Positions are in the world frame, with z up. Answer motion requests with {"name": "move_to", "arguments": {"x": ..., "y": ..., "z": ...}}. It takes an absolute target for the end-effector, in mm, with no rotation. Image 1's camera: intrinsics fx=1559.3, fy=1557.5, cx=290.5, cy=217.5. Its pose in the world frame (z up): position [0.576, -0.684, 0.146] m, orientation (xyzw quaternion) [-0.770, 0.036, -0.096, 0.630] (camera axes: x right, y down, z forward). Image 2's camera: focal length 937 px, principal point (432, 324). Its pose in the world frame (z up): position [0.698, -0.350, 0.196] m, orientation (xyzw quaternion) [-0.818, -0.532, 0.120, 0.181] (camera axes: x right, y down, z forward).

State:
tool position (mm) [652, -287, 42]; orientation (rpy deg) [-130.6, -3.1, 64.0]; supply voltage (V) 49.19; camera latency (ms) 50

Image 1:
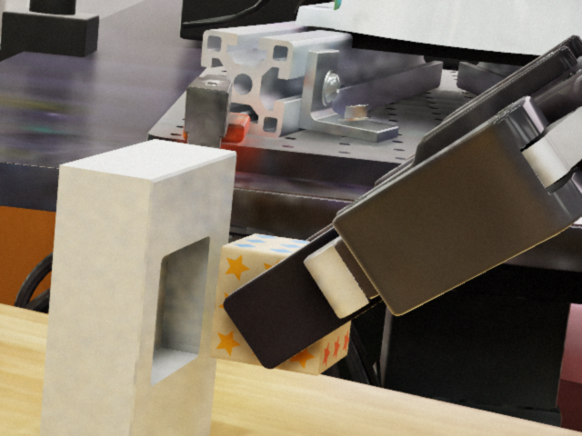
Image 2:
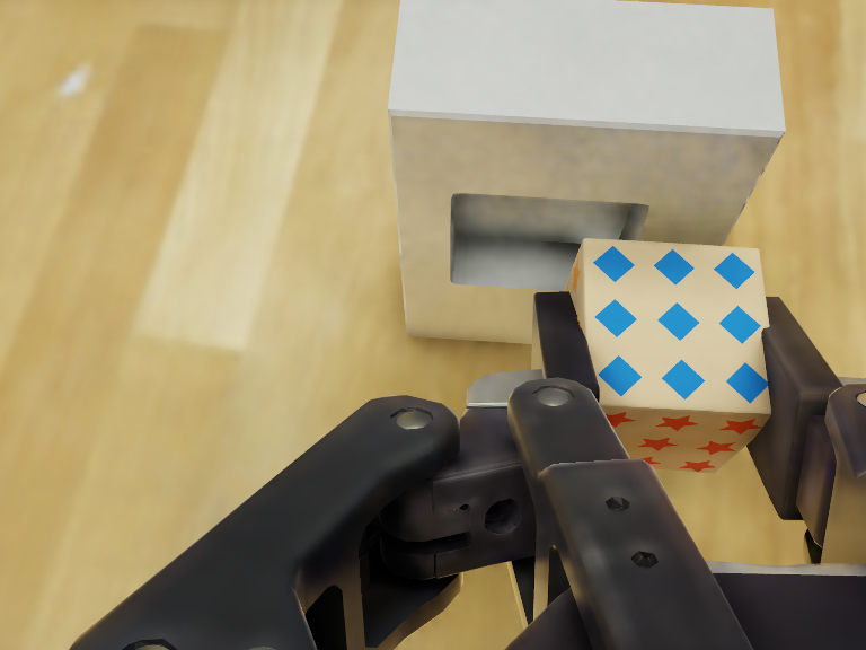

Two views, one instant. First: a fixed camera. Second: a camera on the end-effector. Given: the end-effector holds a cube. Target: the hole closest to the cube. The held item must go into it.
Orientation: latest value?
[-130.6, -3.1, 64.0]

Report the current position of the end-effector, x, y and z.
[652, -287, 42]
